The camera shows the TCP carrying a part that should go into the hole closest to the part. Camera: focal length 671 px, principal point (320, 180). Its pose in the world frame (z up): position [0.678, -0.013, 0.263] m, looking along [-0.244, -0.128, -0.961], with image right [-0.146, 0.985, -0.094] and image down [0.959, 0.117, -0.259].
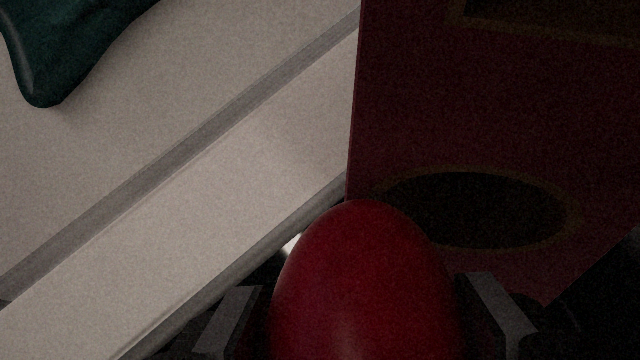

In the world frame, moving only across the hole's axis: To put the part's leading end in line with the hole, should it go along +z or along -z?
-z
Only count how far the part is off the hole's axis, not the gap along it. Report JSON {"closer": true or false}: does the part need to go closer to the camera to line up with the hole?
{"closer": false}
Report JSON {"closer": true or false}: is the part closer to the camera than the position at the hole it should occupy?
{"closer": true}
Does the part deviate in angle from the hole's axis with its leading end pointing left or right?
Left
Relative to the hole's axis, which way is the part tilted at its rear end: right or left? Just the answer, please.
Right
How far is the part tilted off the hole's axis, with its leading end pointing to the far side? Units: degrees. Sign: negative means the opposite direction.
0
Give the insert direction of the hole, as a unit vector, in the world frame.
[-0.98, 0.00, -0.20]
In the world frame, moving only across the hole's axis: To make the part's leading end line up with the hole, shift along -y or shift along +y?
+y
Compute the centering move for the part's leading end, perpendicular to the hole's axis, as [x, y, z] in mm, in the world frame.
[0.6, 22.9, -3.1]
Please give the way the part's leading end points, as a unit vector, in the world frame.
[-0.97, -0.15, -0.21]
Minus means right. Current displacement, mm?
23 mm
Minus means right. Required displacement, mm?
-23 mm
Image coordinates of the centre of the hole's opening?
(470, 214)
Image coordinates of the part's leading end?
(362, 204)
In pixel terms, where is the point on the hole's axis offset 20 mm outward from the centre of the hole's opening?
(463, 305)
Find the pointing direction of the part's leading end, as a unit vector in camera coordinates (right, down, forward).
[0.02, -0.89, 0.46]
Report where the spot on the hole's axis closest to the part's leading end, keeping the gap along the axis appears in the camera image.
(469, 223)
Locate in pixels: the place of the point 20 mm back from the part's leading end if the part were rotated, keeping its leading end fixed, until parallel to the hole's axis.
(348, 294)
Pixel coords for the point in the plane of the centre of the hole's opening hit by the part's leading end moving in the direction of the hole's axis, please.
(363, 195)
